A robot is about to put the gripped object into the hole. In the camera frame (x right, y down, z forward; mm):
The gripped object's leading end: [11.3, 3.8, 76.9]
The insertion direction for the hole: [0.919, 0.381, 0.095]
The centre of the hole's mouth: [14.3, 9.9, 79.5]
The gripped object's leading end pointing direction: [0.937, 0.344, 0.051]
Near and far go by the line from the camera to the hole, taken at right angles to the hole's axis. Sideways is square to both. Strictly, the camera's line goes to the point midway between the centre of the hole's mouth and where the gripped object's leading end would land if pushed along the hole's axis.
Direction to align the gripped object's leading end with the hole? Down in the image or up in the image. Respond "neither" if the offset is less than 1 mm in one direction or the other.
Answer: down
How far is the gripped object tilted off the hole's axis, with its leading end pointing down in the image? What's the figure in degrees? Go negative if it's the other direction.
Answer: -2.3
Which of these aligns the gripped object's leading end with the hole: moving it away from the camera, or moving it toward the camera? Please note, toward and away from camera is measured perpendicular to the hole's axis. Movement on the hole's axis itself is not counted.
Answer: away
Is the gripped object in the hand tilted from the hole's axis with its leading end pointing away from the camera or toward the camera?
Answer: toward
